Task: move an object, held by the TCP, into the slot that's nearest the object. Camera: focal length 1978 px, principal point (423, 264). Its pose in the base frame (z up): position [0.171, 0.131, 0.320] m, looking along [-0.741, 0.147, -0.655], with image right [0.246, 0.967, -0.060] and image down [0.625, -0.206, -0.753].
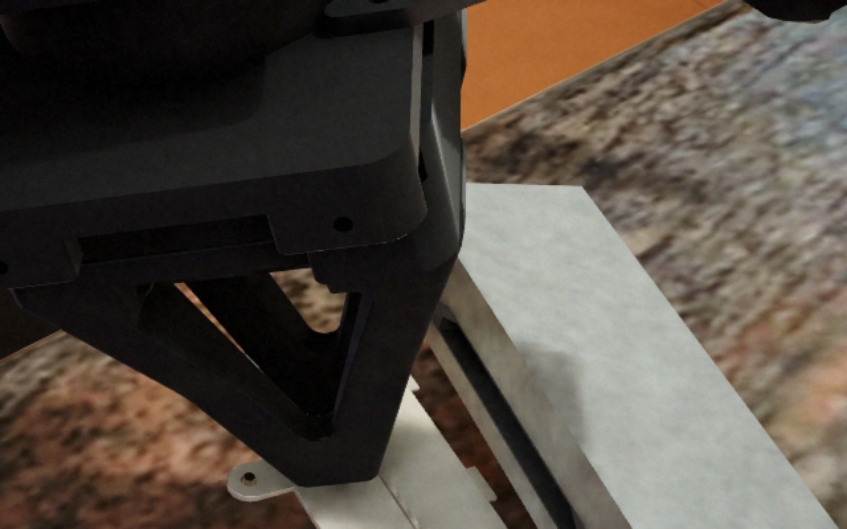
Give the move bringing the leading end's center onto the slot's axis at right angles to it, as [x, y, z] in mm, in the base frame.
[11.0, 5.4, 10.3]
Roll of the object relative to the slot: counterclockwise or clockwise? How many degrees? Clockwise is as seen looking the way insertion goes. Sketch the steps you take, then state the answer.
Across its leading end, its midline runs from (399, 359) to (497, 499)
Matched to the slot, that would run from (398, 365) to (499, 493)
So it's rolled about 4° clockwise
Answer: 4° clockwise
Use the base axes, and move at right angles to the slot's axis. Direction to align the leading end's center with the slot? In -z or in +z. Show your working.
Move down in the image ≈ -0.6 mm, along [0.69, -0.18, -0.70]
Move away from the camera ≈ -16.1 mm, along [-0.71, -0.33, -0.62]
z: -0.6 × -0.7 + -16.1 × -0.62 = 10.4 mm
Answer: +z
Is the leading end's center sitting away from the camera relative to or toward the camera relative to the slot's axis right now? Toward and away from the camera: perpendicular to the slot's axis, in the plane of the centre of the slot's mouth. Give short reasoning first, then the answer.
Leading end at (447, 427), slot at (506, 422)
Gap along the axis ≈ 3.3 mm
Pushed straight in, it lands at (462, 426)
Its miss has a component of 43.8 px away from the camera
Scale that way ≈ 2.73 px/mm
Offset = 43.8 / 2.73 = 16.0 mm
Answer: Away
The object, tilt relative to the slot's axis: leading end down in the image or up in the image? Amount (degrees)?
12° up
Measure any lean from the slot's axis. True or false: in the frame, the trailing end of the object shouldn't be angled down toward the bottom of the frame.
True
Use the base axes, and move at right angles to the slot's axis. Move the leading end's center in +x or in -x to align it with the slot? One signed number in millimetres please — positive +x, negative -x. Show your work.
Move down in the image ≈ -0.6 mm, along [0.69, -0.18, -0.70]
Move away from the camera ≈ -16.1 mm, along [-0.71, -0.33, -0.62]
x: -0.6 × 0.69 + -16.1 × -0.71 = 11.0 mm
Answer: 11.0
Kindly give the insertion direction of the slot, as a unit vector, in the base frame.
[-0.12, 0.93, -0.36]
